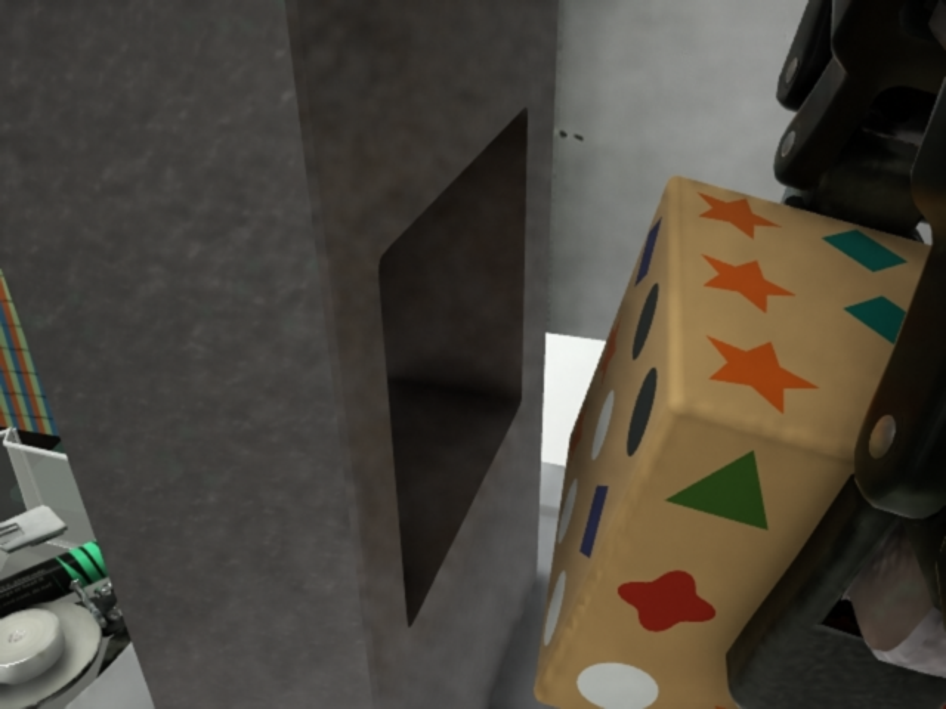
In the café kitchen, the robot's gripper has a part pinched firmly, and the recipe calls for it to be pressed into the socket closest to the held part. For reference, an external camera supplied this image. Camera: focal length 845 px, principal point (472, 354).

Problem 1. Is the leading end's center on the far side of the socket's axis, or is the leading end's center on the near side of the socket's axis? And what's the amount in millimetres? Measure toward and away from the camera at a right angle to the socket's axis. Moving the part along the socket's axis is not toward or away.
3.6 mm to the far side
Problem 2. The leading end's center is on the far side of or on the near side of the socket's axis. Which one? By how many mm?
3.6 mm to the far side
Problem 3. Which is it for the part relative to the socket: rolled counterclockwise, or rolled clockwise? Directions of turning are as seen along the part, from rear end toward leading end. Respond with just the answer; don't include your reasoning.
Counterclockwise
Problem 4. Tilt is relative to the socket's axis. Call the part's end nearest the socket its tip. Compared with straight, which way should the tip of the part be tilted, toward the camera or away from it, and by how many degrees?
Away from the camera, 15°
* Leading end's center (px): (602, 424)
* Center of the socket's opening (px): (471, 352)
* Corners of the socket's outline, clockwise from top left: (527, 103), (521, 402), (408, 633), (377, 259)
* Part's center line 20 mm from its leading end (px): (734, 462)
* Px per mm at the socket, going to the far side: 1.9
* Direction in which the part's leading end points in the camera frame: [-0.96, -0.27, 0.03]
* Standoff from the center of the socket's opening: 20.7 mm
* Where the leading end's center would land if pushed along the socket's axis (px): (469, 400)
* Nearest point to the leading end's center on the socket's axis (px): (608, 375)
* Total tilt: 16 degrees
